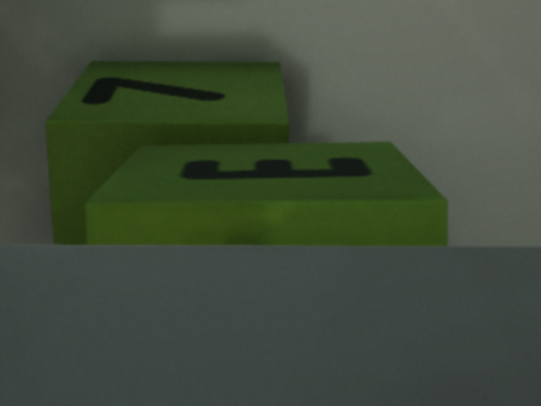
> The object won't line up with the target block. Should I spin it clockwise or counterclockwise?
Spin it 2° clockwise.
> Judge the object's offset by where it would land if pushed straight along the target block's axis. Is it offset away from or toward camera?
Away
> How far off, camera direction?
0.8 mm too far from the camera.
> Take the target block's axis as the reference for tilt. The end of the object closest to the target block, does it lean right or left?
It leans right.
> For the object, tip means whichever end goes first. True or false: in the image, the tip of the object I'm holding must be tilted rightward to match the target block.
False
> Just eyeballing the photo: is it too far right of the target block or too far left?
It's too far right.
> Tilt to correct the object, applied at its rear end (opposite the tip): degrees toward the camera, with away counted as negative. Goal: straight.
-11°
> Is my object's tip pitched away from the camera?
Yes.
